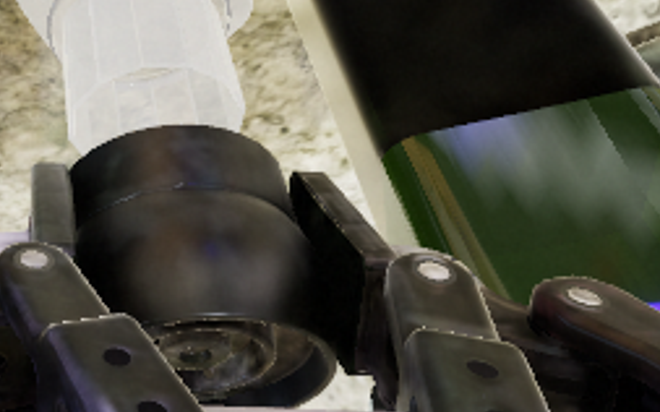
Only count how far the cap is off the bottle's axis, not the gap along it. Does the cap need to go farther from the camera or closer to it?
Farther from the camera, by 2.2 mm.
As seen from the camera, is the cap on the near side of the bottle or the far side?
near
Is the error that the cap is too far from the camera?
No
